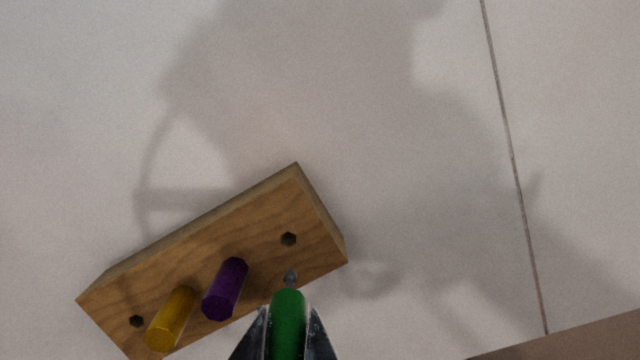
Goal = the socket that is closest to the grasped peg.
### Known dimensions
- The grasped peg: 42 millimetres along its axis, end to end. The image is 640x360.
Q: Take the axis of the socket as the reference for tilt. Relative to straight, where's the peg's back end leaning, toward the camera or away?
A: It's leaning away from the camera.

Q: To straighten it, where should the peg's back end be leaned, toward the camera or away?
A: It should be leaned toward the camera.

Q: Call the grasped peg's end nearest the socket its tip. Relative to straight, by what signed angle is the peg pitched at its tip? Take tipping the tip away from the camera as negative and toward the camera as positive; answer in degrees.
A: +7°

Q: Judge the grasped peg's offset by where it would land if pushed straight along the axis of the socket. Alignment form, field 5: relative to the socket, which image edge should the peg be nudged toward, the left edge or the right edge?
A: Left edge

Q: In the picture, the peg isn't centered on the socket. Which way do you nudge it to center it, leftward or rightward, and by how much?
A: Leftward, 2.4 mm

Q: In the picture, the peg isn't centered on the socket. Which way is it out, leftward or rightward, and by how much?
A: Rightward, 2.4 mm
